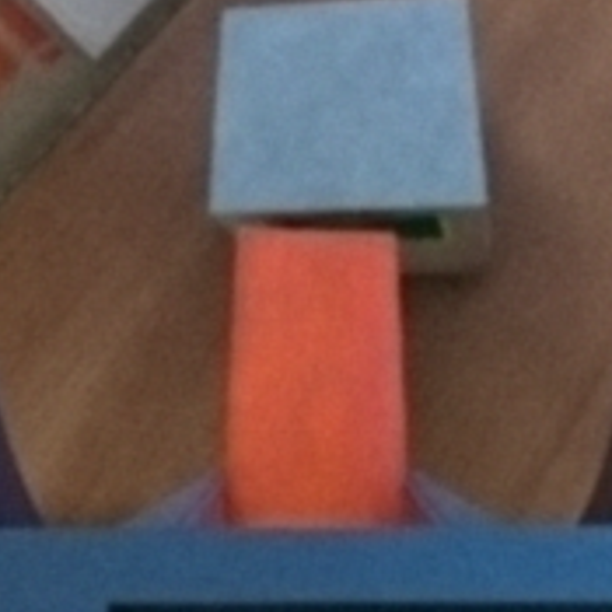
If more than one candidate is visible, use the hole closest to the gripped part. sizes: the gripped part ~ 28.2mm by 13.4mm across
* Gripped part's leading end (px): (315, 238)
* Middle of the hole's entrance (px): (355, 230)
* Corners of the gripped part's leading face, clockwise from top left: (237, 227), (396, 231), (388, 248), (240, 244)
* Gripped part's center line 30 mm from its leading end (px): (314, 428)
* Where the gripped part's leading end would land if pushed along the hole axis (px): (315, 217)
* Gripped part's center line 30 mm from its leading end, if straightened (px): (315, 429)

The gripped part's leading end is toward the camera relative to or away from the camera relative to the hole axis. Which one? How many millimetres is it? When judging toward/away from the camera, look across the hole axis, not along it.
Hard to tell from this view: somewhere between 12 mm toward and 1 mm away. I'd look again from closer, or from another side.

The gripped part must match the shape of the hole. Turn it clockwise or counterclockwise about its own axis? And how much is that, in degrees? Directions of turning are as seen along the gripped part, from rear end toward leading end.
Counterclockwise, 13°

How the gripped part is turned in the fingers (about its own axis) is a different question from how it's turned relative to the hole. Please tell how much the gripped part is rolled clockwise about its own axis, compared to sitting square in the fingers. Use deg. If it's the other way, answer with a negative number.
2

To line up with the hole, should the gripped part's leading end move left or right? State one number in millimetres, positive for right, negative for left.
8

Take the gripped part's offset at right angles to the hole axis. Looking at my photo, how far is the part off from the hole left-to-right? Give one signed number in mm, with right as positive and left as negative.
-8 mm
